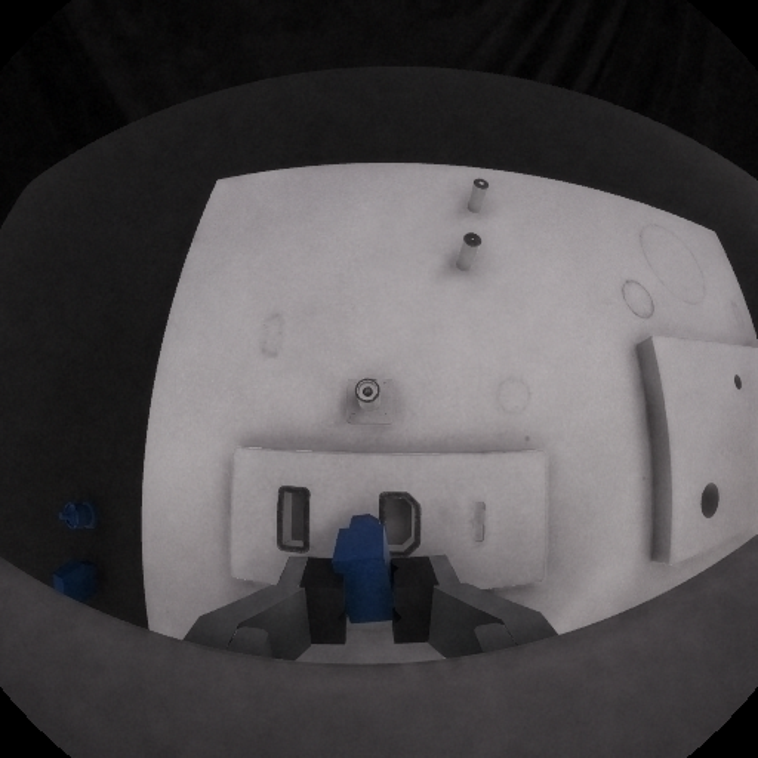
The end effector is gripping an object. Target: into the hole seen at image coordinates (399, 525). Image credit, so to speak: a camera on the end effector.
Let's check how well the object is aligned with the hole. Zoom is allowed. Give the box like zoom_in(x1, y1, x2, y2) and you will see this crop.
zoom_in(270, 450, 450, 630)
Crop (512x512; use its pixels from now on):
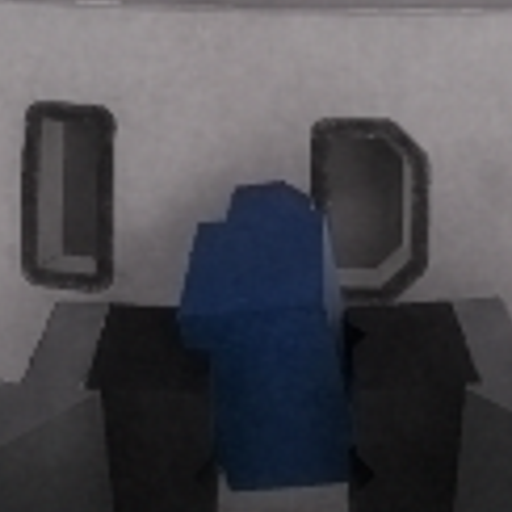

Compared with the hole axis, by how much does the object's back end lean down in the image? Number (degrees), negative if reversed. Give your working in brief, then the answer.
Leading end at [286, 251]
20 mm back along its center line: [273, 359]
If it were straight, that would be at [275, 291]
The difference has a component of 71.7 px down in the image
At about 10.28 px/mm, that's 71.7 / 10.28 = 7.0 mm
Its back end leans asin(7.0 / 20) = 20° that way, so its leading end points up in the image
So: +20

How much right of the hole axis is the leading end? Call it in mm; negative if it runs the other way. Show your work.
Leading end at [286, 251], hole at [369, 213]
Gap along the axis ≈ 11.0 mm
Pushed straight in, it lands at [290, 235]
Its miss has a component of 78.8 px left
Scale that way ≈ 8.35 px/mm
Offset = 78.8 / 8.35 = 9.4 mm
So: -9.4

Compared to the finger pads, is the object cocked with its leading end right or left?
Right

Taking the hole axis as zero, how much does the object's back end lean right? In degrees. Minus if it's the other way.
-1

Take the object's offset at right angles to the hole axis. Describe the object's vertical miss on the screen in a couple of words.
Too far down

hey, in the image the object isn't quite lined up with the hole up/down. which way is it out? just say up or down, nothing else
down

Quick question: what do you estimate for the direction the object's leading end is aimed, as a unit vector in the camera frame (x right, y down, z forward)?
[0.04, -0.07, 1.00]
